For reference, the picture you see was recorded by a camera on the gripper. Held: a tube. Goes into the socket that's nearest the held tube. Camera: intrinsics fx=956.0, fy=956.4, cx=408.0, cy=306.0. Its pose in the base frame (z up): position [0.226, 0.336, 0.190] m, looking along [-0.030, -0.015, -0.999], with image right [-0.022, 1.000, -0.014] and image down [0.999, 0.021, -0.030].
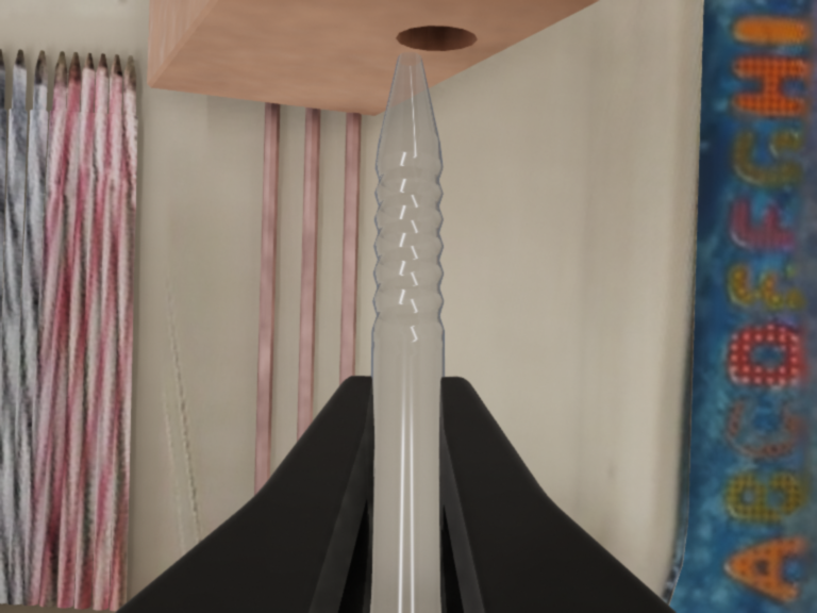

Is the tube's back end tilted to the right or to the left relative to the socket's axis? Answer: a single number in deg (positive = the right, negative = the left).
+1

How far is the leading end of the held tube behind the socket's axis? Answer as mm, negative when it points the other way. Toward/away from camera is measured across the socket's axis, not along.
+1.6

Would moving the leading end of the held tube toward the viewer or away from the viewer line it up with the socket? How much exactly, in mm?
1.6 mm toward

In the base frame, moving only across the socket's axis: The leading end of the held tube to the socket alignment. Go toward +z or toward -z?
+z

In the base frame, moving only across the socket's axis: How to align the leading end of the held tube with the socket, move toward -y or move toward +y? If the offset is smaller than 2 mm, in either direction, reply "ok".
+y

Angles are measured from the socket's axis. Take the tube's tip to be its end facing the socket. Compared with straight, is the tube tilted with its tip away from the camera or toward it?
It's tilted with its tip away from the camera.

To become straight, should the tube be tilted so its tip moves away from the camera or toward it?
It should be tilted so its tip moves toward the camera.

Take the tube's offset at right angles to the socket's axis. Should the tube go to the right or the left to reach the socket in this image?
The right

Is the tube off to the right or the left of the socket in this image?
The left

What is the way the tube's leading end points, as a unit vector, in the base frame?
[-0.95, -0.02, -0.32]

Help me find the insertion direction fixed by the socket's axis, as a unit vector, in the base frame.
[-1.00, 0.00, 0.00]
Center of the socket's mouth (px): (436, 38)
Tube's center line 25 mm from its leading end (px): (408, 213)
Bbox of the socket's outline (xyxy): [396, 25, 477, 50]
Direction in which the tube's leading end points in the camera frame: [0.00, -0.94, 0.34]
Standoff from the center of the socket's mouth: 2.5 mm
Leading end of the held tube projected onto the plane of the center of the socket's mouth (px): (410, 41)
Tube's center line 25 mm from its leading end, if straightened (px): (406, 228)
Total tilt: 18 deg
